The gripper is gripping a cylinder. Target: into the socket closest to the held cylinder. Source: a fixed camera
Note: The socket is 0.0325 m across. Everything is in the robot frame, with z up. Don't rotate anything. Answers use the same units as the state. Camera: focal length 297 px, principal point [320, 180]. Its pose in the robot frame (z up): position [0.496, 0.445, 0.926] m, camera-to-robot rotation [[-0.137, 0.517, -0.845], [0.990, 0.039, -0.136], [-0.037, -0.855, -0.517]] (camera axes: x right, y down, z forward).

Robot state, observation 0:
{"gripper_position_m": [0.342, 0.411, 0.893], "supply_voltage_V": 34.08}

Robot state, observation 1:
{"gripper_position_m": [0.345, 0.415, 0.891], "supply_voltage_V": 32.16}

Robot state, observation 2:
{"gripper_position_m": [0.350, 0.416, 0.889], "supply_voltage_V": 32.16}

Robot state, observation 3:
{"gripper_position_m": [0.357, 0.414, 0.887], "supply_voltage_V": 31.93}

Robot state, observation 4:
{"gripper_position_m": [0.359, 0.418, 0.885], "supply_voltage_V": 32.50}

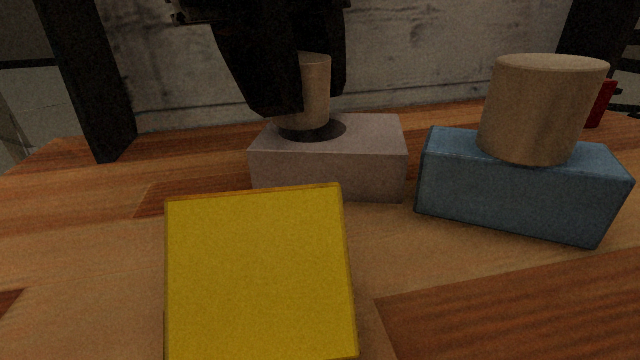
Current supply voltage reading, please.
32.50 V

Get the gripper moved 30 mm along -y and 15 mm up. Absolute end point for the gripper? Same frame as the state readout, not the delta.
[0.359, 0.388, 0.900]
